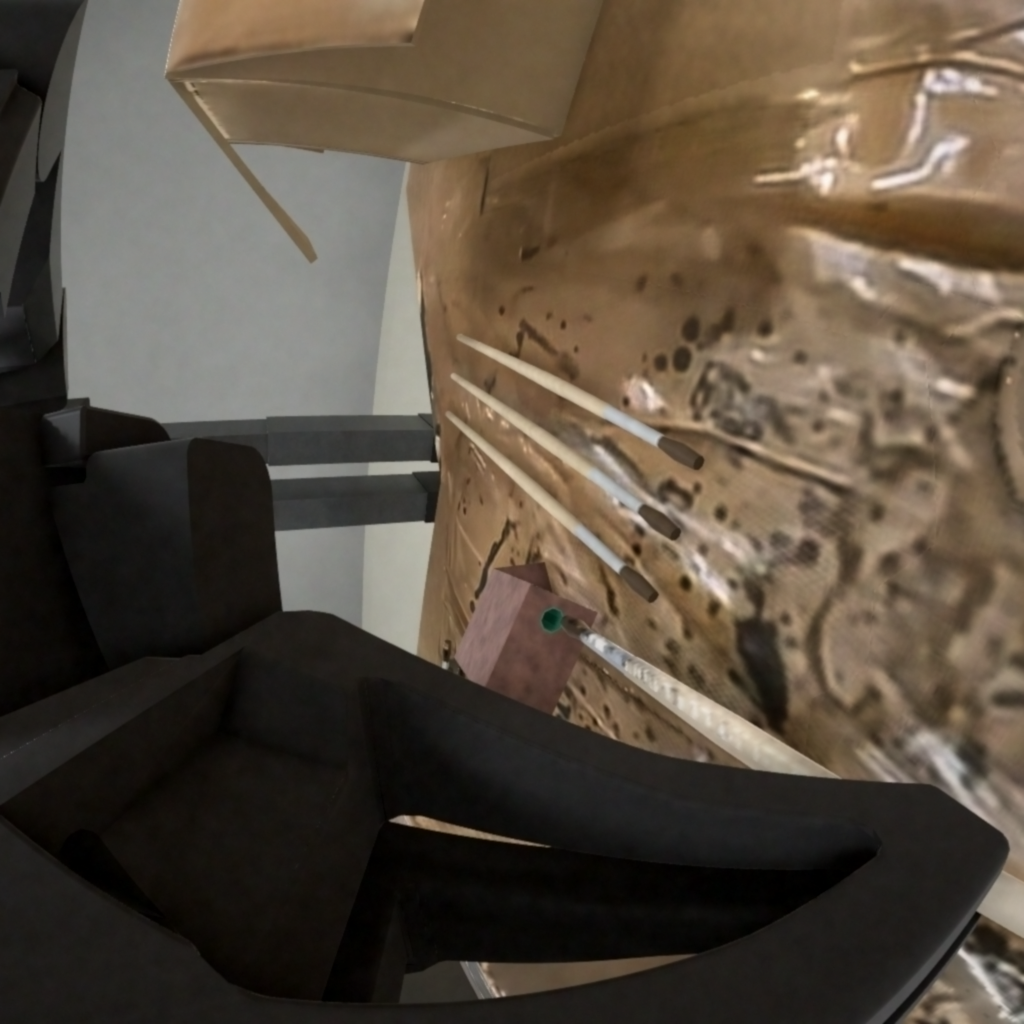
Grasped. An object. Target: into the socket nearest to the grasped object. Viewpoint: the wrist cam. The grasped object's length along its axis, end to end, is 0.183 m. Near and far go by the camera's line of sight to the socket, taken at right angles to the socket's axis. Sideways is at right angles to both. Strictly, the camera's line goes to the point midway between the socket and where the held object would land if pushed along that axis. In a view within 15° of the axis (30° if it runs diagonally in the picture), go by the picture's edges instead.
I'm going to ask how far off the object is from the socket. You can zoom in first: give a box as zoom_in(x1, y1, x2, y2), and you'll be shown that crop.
zoom_in(520, 560, 640, 680)
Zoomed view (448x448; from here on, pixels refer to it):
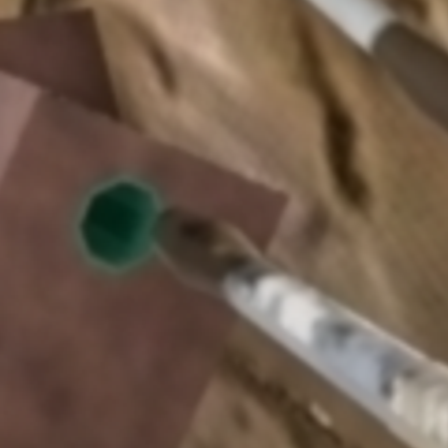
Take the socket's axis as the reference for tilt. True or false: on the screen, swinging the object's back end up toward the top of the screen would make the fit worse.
False
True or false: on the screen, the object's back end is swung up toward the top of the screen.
False
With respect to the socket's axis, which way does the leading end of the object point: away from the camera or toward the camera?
Away
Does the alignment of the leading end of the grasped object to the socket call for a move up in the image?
No
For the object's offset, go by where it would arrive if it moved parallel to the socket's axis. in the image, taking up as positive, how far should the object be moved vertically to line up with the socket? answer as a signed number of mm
-1.6 mm
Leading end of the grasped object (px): x=175, y=231
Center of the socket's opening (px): x=120, y=224
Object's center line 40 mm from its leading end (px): x=390, y=378
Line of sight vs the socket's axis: 23 deg
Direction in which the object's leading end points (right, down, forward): [-0.23, -0.03, 0.97]
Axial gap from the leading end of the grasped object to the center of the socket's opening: 9.9 mm
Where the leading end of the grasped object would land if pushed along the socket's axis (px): x=130, y=208
